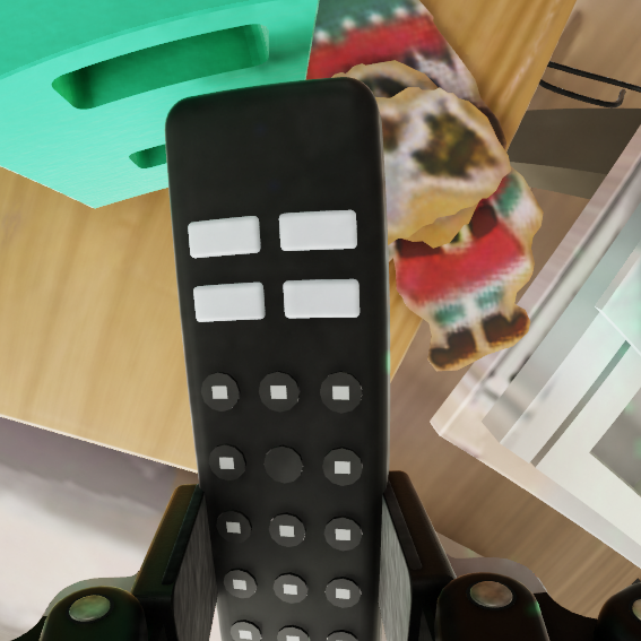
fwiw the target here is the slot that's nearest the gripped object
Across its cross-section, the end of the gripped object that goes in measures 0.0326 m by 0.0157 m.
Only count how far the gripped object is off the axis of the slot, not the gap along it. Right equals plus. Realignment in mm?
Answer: -15.6 mm

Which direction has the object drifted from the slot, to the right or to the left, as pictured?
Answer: It has drifted to the right.

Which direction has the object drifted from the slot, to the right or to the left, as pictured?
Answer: It has drifted to the right.

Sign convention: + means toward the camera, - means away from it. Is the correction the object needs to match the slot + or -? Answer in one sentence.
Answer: The correction is +.

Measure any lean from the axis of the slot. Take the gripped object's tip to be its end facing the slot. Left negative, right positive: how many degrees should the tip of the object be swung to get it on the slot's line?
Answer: -8°

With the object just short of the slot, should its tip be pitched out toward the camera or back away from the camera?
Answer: Back away from the camera

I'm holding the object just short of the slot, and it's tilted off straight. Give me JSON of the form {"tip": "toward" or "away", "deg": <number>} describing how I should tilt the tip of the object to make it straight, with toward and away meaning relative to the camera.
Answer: {"tip": "away", "deg": 5}

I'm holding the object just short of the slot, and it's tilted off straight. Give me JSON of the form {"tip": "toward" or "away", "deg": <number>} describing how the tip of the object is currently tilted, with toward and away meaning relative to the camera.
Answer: {"tip": "toward", "deg": 5}
